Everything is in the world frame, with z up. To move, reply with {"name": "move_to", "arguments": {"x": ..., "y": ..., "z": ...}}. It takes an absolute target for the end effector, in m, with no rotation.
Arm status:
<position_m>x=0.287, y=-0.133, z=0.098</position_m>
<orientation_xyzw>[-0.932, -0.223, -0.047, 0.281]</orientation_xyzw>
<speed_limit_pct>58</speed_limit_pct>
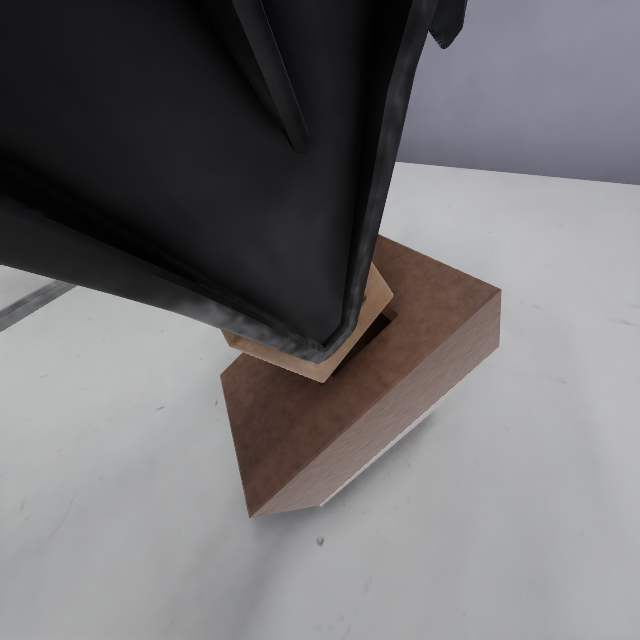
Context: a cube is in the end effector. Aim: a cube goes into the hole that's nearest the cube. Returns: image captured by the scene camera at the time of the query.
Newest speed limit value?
58%
